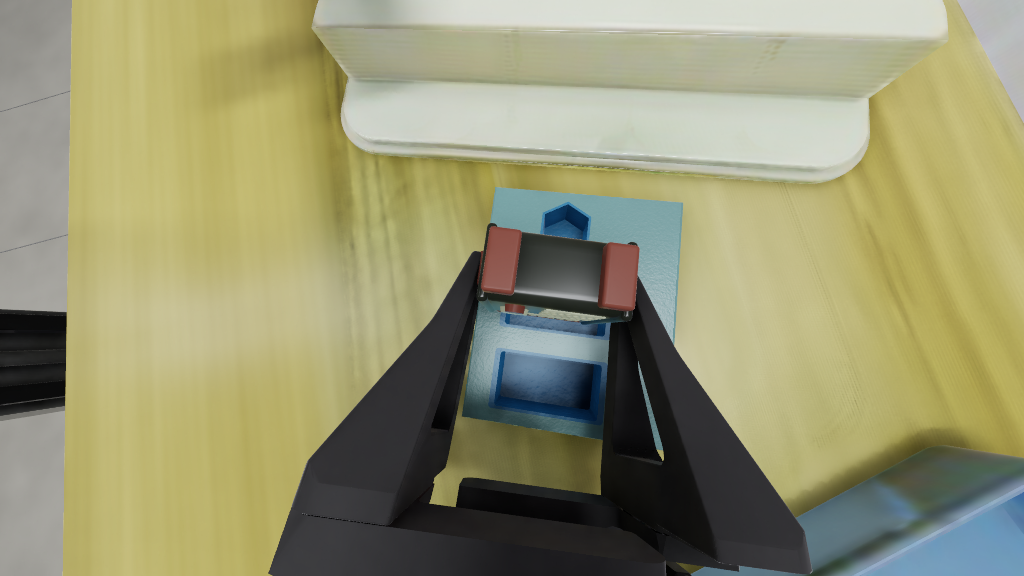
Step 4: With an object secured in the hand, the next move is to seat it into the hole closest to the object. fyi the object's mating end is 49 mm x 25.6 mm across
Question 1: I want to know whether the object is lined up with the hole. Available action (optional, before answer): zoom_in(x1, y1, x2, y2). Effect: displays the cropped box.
zoom_in(430, 210, 640, 420)
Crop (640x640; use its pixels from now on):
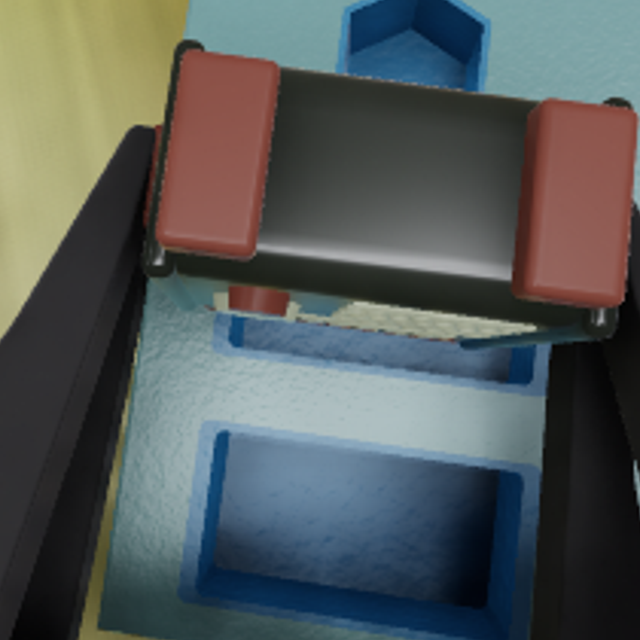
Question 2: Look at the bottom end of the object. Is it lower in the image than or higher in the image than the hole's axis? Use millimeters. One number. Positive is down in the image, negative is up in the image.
-5.3
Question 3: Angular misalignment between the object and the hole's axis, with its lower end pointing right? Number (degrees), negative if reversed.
-6
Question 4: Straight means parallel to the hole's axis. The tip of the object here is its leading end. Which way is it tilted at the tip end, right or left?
left
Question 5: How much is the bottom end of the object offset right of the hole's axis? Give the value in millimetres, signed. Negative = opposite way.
-8.4
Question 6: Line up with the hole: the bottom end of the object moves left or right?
Right
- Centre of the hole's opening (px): (386, 286)
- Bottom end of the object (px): (334, 253)
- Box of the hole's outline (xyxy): [227, 192, 547, 387]
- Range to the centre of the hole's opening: 15.8 cm
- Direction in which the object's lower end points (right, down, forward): [-0.01, 0.14, 0.99]
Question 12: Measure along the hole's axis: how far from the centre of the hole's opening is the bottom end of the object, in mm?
Can't tell exactly from nearly end-on: about 0 to 10 mm. A look from the side would help.
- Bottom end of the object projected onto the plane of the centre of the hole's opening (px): (335, 255)
